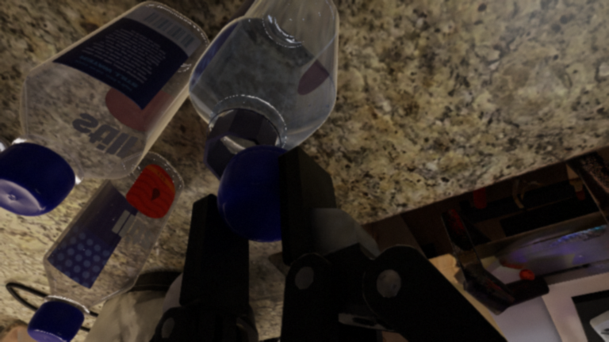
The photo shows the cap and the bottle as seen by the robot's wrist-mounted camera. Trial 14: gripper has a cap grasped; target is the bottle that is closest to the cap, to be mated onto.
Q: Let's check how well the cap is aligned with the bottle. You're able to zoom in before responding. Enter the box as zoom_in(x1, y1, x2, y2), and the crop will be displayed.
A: zoom_in(150, 50, 370, 270)
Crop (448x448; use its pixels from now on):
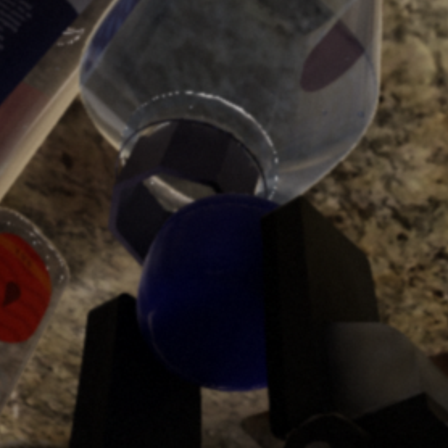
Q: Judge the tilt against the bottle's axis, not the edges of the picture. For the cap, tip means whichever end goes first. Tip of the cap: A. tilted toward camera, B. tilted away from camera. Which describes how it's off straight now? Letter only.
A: B
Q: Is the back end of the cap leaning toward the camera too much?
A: Yes
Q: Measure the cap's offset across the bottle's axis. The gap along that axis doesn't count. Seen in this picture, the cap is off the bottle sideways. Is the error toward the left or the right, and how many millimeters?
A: Toward the right, 13.2 mm
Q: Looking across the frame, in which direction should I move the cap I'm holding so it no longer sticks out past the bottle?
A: To the left.
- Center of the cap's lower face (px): x=241, y=260
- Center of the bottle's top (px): x=176, y=226
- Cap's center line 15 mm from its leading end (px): x=229, y=316
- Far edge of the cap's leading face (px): x=220, y=319
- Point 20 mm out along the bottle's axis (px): x=147, y=301
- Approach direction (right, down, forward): [0.09, -0.64, 0.77]
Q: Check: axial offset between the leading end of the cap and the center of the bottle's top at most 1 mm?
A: No
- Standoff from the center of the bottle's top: 4.6 mm
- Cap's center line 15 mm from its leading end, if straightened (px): x=226, y=319
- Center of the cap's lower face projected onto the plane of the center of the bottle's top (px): x=245, y=244
